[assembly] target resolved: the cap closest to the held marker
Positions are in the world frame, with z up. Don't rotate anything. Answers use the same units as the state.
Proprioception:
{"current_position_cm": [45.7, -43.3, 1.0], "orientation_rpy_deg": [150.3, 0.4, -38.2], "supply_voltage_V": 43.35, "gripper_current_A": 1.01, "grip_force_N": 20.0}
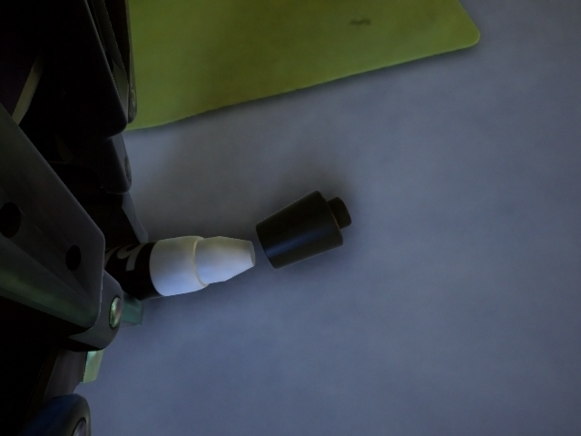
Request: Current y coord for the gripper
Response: -43.3 cm
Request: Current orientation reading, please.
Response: [150.3, 0.4, -38.2]
